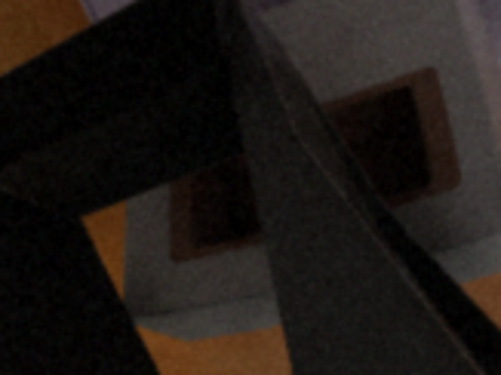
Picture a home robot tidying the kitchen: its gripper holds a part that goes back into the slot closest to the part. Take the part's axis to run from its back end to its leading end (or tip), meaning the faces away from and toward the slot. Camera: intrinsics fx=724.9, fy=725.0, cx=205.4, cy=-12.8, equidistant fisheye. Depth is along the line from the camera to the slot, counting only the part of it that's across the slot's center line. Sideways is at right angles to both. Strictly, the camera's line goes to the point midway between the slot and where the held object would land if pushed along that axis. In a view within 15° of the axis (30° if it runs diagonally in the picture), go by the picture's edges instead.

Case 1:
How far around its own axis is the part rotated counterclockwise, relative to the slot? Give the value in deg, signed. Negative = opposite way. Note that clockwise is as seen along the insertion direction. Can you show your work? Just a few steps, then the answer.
Across its leading end, its midline runs from (70, 180) to (291, 83)
Matched to the slot, that would run from (70, 170) to (293, 95)
So it's rolled about 5° counterclockwise
So: 5
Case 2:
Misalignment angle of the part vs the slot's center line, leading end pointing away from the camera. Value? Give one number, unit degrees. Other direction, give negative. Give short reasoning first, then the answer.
If it were straight, the part would be seen about 44° from end-on
It's seen about 44° from end-on
Its back end leans 44 - 44 = 0°
So: 0
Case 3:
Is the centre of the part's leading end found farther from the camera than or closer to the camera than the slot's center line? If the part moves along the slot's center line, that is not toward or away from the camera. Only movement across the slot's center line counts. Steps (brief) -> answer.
Leading end at (171, 137), slot at (299, 170)
Gap along the axis ≈ 25.9 mm
Pushed straight in, it lands at (242, 185)
Its miss has a component of 37.0 px farther from the camera
Scale that way ≈ 3.89 px/mm
Offset = 37.0 / 3.89 = 9.5 mm
So: farther
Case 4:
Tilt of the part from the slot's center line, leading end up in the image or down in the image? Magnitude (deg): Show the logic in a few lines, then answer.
Leading end at (171, 137)
20 mm back along its center line: (101, 89)
If it were straight, that would be at (102, 88)
The difference has a component of 1.5 px down in the image
At about 5.98 px/mm, that's 1.5 / 5.98 = 0.3 mm
Its back end leans asin(0.3 / 20) = 1° that way, so its leading end points up in the image
So: 1 degree up
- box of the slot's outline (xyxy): [190, 83, 432, 249]
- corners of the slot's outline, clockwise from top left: (190, 157), (411, 83), (432, 183), (191, 249)
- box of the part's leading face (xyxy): [70, 39, 301, 224]
